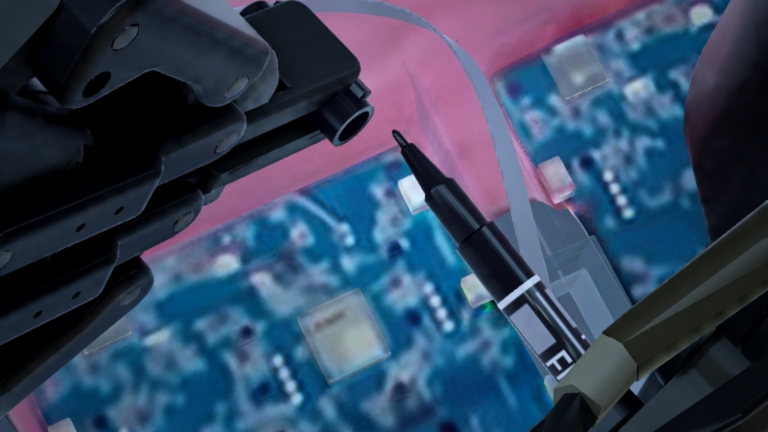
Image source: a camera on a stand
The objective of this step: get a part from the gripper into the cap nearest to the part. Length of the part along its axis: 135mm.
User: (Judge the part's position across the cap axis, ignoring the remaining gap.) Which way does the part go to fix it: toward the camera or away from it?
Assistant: Toward the camera, 6.5 mm.
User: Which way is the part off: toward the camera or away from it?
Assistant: Away from the camera, 6.5 mm.
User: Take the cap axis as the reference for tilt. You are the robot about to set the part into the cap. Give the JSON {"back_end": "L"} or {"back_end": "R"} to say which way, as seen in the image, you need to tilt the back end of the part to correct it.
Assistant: {"back_end": "R"}
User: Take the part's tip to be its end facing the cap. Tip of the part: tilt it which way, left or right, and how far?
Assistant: 6° to the left
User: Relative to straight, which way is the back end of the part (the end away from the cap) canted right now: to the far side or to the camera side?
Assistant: Far side
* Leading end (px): (392, 130)
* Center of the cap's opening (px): (353, 126)
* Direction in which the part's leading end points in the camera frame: [-0.61, -0.79, 0.10]
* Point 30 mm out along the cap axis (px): (455, 234)
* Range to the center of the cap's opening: 41.7 cm
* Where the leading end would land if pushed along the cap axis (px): (379, 115)
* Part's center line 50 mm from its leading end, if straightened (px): (564, 310)
